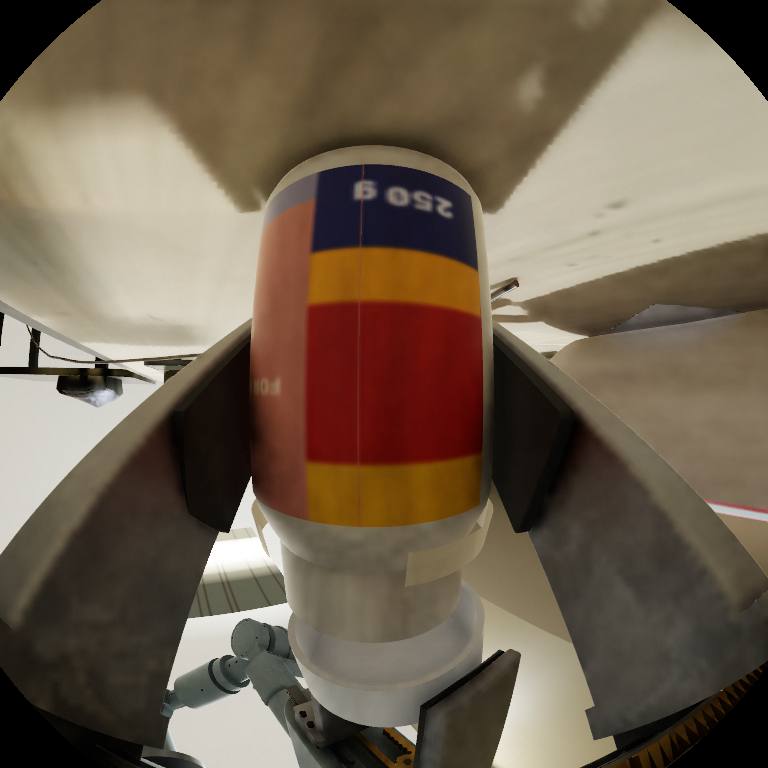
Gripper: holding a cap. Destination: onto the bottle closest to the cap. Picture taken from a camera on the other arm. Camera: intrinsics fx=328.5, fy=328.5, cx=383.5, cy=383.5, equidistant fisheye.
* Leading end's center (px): [384, 615]
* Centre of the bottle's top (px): [373, 587]
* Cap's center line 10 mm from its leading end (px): [388, 638]
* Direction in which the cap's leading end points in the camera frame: [-0.11, -0.99, -0.04]
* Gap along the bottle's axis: 6.6 mm
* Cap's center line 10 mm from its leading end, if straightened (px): [384, 640]
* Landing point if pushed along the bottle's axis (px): [384, 596]

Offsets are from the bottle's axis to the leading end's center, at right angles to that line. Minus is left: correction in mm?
-3.0 mm

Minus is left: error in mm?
3.0 mm

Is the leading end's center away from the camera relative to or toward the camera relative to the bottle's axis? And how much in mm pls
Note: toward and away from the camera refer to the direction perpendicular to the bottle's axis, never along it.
Toward, 4.2 mm

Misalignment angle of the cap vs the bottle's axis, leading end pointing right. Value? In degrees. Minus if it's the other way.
-7

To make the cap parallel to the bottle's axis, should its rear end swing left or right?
Left

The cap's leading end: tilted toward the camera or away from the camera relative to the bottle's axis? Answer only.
Toward

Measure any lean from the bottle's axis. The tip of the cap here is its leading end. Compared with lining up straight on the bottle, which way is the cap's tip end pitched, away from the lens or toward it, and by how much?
Toward the lens, 5°
